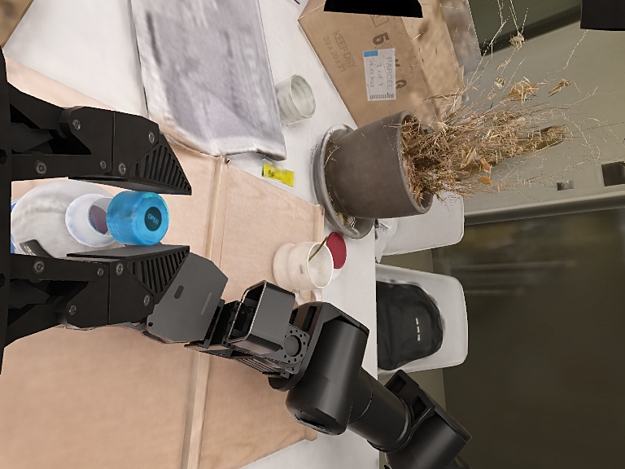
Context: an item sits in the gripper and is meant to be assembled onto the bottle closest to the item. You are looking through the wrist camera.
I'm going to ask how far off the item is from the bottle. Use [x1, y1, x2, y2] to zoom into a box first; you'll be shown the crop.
[40, 150, 170, 280]
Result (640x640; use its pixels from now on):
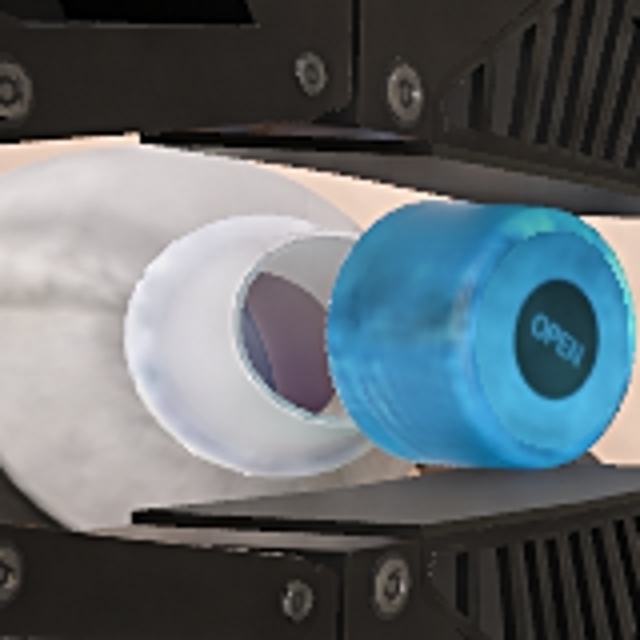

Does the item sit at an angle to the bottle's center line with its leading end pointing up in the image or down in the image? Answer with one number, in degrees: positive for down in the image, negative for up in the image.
-15

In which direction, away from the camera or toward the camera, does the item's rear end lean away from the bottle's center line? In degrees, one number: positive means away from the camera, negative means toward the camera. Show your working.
Leading end at x=433, y=332
10 mm back along its center line: x=506, y=336
If it were straight, that would be at x=477, y=320
The difference has a component of 24.7 px away from the camera
At about 8.39 px/mm, that's 24.7 / 8.39 = 2.9 mm
Its rear end leans asin(2.9 / 10) = 17° that way, so its leading end points toward the camera
=> 17

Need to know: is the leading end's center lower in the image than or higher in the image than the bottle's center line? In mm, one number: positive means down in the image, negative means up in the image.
3.1

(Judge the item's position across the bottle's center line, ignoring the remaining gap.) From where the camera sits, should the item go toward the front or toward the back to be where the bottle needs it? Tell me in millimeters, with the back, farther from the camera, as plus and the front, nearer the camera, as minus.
-2.4 mm

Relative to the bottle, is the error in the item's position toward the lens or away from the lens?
Away from the lens
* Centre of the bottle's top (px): x=340, y=330
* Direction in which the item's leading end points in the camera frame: [-0.97, -0.06, 0.24]
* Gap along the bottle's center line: 15.9 mm
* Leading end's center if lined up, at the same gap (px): x=404, y=311
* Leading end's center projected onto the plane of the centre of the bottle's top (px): x=368, y=349
